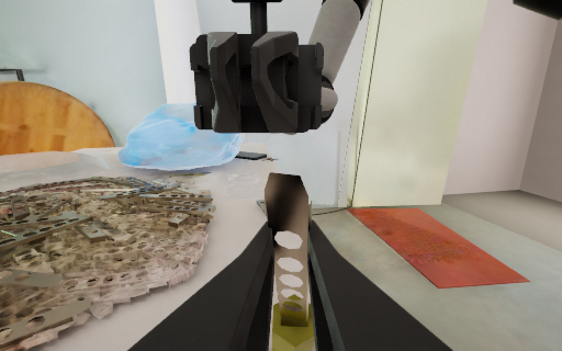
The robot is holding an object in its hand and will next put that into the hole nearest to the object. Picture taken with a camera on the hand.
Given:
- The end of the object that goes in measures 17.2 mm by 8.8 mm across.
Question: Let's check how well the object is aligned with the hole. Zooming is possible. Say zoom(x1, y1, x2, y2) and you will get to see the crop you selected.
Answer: zoom(250, 241, 360, 351)
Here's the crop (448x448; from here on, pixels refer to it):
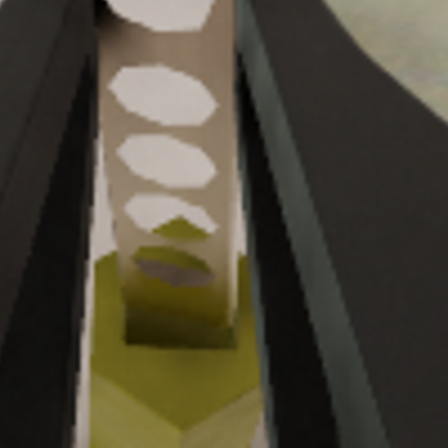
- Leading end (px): [181, 293]
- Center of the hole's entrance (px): [180, 315]
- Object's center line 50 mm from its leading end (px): [175, 118]
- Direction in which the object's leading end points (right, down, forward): [0.05, 0.78, 0.63]
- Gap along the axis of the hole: 0.35 cm
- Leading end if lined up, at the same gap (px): [182, 306]
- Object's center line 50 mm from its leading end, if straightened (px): [206, 124]
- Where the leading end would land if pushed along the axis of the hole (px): [179, 302]
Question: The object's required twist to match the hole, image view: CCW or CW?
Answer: CCW
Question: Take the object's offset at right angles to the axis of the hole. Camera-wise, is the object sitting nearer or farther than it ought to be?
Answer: farther
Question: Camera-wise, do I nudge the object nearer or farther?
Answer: nearer
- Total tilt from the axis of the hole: 5°
